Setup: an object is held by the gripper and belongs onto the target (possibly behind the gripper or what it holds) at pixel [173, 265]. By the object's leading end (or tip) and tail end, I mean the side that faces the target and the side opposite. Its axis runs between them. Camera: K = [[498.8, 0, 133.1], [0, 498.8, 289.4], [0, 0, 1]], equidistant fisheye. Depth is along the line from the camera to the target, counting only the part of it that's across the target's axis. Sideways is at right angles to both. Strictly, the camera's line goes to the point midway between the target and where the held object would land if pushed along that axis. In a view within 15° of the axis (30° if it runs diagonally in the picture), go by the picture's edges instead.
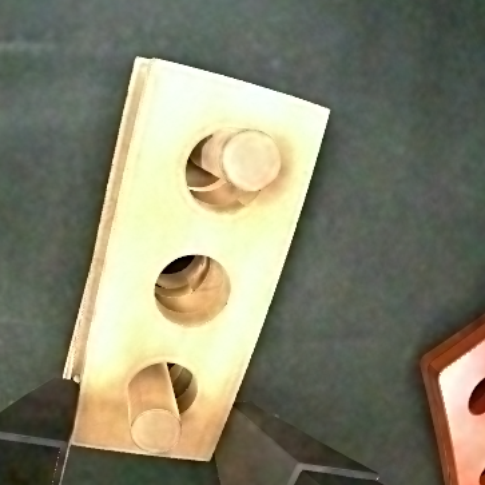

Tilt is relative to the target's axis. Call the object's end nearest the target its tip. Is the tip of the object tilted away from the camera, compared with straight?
No
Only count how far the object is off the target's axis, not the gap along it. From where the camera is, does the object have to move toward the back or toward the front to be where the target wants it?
front
